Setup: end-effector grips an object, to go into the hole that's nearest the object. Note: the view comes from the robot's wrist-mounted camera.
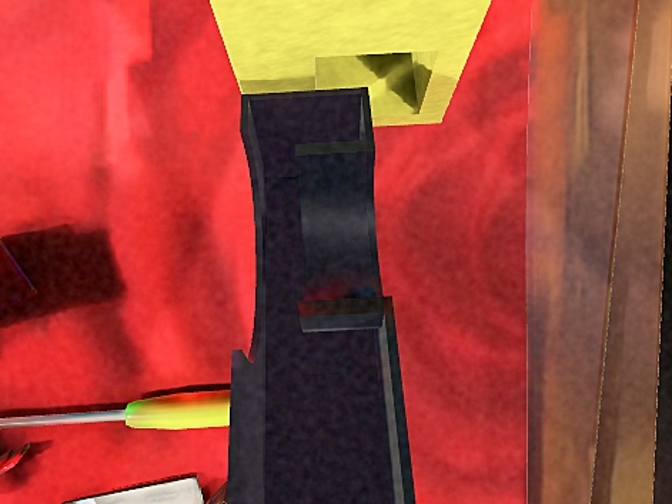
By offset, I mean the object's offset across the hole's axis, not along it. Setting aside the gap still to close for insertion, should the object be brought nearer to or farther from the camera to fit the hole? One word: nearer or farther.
farther
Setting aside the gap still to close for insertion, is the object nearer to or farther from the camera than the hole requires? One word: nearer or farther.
nearer
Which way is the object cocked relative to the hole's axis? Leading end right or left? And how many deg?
Left, 0.7 degrees
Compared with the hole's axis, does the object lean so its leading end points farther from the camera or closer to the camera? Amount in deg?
Farther, 11.6 degrees
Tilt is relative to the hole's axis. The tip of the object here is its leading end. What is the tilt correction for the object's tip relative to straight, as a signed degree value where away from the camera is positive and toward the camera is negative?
-11.6°
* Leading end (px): (309, 136)
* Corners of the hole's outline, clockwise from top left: (313, 57), (438, 50), (418, 114), (318, 119)
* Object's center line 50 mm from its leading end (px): (321, 443)
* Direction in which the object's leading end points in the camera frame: [-0.03, -0.81, 0.59]
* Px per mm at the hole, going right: 5.0
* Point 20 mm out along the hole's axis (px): (380, 185)
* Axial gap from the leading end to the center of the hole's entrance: 11.3 mm
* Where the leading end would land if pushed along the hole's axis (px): (306, 81)
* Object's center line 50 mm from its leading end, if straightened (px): (321, 444)
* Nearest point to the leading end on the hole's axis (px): (376, 142)
